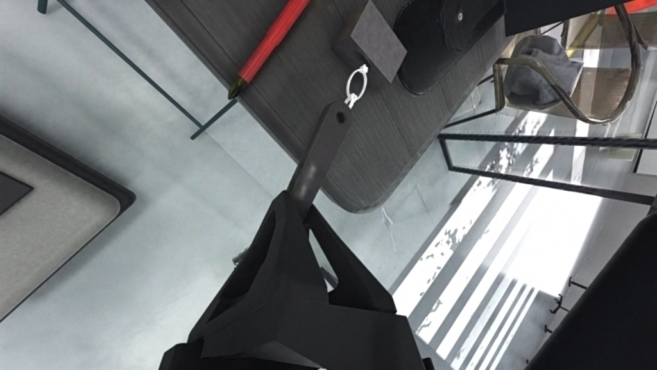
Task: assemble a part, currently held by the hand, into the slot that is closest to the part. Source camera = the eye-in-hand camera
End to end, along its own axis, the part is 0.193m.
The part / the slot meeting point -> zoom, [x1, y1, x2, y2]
[310, 50, 410, 150]
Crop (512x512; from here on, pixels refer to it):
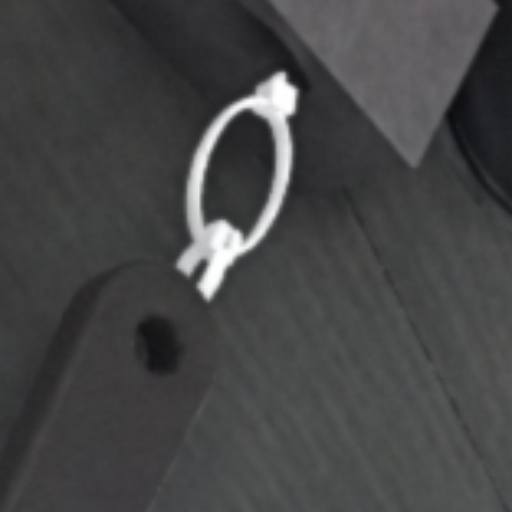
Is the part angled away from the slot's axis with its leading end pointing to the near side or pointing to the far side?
Far side
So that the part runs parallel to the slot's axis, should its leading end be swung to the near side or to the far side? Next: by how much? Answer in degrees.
5° to the near side
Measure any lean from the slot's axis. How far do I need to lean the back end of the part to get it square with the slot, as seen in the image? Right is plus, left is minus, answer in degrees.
-2°
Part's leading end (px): (284, 80)
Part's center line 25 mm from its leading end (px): (215, 228)
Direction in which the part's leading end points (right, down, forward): [0.41, -0.90, 0.11]
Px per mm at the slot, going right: 7.0
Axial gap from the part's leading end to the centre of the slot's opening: 2.8 mm
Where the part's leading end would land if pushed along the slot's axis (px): (293, 63)
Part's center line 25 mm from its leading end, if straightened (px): (206, 231)
